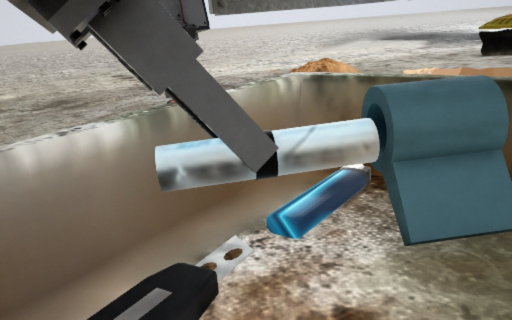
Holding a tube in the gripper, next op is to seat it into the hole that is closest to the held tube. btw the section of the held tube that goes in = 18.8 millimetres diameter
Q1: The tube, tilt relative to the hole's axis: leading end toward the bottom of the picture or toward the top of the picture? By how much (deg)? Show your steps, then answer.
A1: Leading end at (371, 139)
50 mm back along its center line: (255, 156)
If it were straight, that would be at (254, 153)
The difference has a component of 3.6 px toward the bottom of the picture
At about 2.43 px/mm, that's 3.6 / 2.43 = 1.5 mm
Its rear end leans asin(1.5 / 50) = 2° that way, so its leading end points toward the top of the picture
=> Up, 2 degrees
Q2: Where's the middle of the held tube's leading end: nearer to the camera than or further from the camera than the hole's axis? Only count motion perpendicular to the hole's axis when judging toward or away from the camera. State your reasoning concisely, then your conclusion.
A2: Leading end at (371, 139), hole at (376, 129)
Gap along the axis ≈ 0.9 mm
Pushed straight in, it lands at (373, 139)
Its miss has a component of 3.7 px further from the camera
Scale that way ≈ 0.87 px/mm
Offset = 3.7 / 0.87 = 4.3 mm
=> Further
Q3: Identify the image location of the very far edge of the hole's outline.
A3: (367, 130)
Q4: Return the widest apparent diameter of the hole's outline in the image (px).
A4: 53 px
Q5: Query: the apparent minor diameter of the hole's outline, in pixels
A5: 20 px
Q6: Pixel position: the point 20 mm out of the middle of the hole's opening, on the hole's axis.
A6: (329, 134)
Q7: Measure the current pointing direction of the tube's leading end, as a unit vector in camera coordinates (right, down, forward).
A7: [0.99, -0.14, 0.09]
